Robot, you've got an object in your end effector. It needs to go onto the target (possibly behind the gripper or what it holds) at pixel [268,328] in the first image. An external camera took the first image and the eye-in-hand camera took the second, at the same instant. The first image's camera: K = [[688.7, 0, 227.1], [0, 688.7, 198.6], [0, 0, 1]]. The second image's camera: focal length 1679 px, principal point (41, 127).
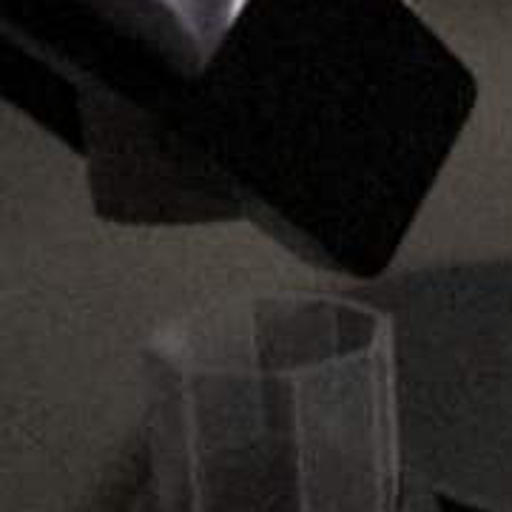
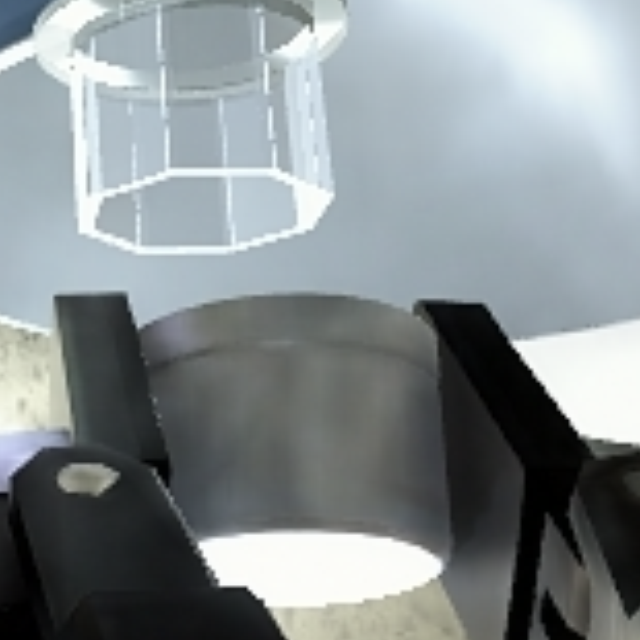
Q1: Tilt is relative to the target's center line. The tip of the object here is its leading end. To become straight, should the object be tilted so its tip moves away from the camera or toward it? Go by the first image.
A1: It should be tilted so its tip moves toward the camera.
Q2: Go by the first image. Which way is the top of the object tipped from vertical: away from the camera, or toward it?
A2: toward
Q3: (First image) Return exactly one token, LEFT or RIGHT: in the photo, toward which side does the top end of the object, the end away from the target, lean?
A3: LEFT
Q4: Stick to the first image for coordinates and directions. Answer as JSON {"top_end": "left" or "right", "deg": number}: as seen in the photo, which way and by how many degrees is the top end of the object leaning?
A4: {"top_end": "left", "deg": 4}
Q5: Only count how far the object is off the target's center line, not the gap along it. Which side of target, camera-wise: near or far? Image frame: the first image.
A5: Far.
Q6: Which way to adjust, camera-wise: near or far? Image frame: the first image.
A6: Near.
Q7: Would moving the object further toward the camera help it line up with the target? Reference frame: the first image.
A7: Yes
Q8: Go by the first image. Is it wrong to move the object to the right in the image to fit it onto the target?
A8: No
